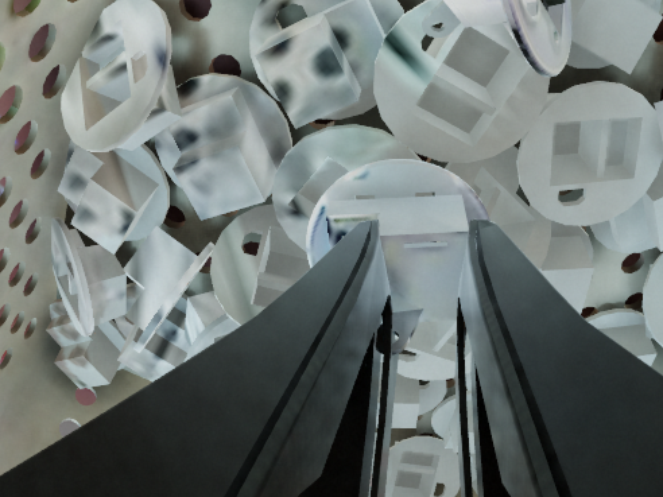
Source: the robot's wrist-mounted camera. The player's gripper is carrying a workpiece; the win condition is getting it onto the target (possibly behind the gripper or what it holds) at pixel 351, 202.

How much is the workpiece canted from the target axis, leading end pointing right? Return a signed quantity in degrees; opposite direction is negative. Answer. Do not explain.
+1

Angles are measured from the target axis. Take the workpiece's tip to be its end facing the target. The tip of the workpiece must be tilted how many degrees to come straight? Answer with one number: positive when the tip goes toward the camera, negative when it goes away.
+8°
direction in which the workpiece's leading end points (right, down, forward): [-0.03, -0.35, 0.94]
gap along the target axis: 14.2 mm
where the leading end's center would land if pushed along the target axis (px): (398, 202)
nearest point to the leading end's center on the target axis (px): (347, 243)
